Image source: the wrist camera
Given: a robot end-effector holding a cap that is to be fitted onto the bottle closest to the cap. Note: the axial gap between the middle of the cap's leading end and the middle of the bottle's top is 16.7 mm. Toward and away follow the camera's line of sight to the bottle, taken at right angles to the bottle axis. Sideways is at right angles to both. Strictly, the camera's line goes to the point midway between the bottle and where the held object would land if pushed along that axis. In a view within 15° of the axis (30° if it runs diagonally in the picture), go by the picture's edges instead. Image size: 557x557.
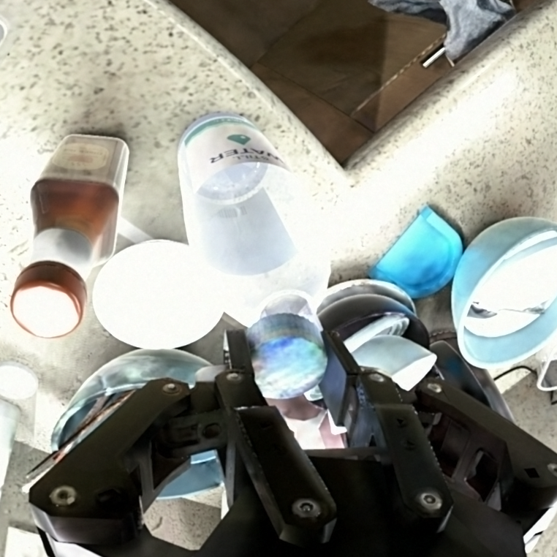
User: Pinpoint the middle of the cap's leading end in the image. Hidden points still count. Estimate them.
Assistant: (280, 345)
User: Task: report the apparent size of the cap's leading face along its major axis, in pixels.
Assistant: 82
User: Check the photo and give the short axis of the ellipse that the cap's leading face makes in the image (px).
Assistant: 62
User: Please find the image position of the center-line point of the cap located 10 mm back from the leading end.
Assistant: (284, 362)
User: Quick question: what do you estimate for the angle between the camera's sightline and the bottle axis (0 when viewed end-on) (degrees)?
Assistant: 46
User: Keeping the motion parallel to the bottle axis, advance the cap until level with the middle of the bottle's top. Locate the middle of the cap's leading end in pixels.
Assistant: (272, 318)
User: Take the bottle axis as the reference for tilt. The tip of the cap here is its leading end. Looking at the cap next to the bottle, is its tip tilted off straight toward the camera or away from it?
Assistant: Its tip is tilted off away from the camera.
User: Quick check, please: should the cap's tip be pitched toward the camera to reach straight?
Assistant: Yes
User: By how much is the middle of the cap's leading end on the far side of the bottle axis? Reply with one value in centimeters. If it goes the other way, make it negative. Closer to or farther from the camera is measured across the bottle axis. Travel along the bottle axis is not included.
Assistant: -1.4
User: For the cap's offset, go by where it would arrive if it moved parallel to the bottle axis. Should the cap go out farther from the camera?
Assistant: Yes
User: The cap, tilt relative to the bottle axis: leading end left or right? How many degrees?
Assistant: 4° right
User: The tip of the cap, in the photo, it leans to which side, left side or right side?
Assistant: right
